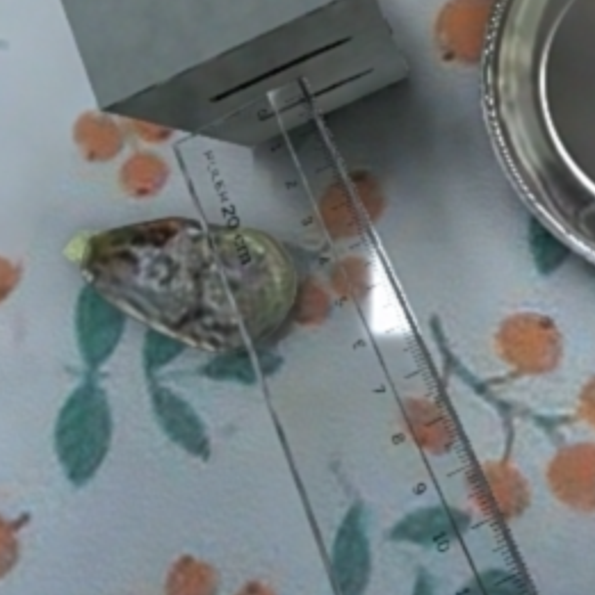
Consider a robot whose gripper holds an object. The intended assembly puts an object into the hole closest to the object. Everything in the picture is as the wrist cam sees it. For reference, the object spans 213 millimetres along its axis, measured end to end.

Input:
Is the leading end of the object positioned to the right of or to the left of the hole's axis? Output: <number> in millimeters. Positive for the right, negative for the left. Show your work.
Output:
Leading end at (236, 108), hole at (279, 69)
Gap along the axis ≈ 6.8 mm
Pushed straight in, it lands at (226, 84)
Its miss has a component of 54.8 px to the left
Scale that way ≈ 3.89 px/mm
Offset = 54.8 / 3.89 = 14.1 mm
Answer: -14.1

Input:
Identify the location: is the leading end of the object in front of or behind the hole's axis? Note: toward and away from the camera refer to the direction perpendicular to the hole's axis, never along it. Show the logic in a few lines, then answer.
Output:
Leading end at (236, 108), hole at (279, 69)
Gap along the axis ≈ 6.8 mm
Pushed straight in, it lands at (226, 84)
Its miss has a component of 5.3 px toward the viewer
Scale that way ≈ 1.07 px/mm
Offset = 5.3 / 1.07 = 5.0 mm
Answer: In front

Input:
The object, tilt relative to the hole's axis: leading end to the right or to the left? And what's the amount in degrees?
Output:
Left, 1°

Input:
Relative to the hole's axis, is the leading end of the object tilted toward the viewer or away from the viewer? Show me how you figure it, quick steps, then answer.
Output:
If it were straight, the object would be seen about 76° from end-on
It's seen about 64° from end-on
Its back end leans 76 - 64 = 12° toward the viewer, so its leading end points away from the viewer
Answer: Away

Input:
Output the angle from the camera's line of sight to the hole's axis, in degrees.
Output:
74°

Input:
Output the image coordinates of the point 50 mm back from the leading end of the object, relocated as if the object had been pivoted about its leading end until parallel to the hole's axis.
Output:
(311, 298)
